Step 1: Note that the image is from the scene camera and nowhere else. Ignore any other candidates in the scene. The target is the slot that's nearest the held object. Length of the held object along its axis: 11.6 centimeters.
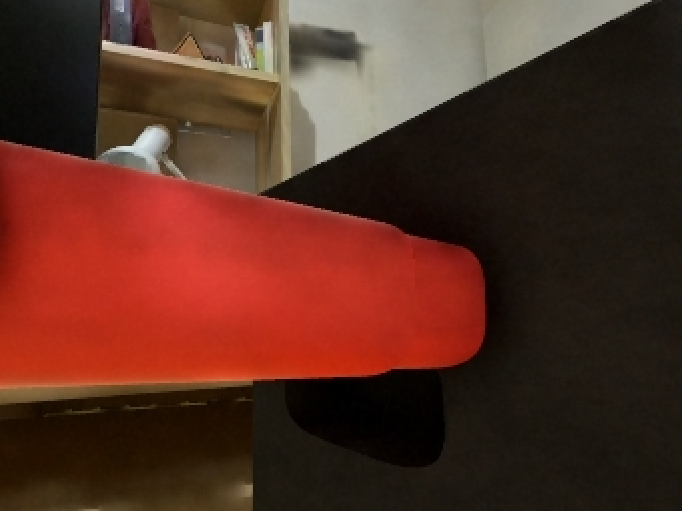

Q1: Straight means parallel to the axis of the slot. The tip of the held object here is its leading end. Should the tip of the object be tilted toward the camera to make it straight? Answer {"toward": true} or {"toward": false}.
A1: {"toward": false}
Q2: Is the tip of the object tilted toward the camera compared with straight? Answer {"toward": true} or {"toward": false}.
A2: {"toward": true}
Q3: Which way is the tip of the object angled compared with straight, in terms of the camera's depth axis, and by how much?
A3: Toward the camera, 3°
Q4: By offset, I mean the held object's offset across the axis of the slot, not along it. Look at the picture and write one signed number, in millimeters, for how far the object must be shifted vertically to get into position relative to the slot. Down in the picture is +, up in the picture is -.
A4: +14 mm
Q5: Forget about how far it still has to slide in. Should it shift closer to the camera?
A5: No
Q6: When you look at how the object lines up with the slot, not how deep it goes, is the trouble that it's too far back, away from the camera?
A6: No
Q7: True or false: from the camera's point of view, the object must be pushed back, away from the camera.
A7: True
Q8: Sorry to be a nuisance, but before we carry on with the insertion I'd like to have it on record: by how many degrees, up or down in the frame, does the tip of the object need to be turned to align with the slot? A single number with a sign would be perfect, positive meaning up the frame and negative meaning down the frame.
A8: +4°
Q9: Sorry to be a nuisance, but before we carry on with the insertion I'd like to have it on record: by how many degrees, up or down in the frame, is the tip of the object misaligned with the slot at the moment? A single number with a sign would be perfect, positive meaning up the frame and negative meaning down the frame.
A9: -4°
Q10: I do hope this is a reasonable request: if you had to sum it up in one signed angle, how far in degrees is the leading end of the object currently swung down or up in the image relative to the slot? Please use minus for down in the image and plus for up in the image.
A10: -4°
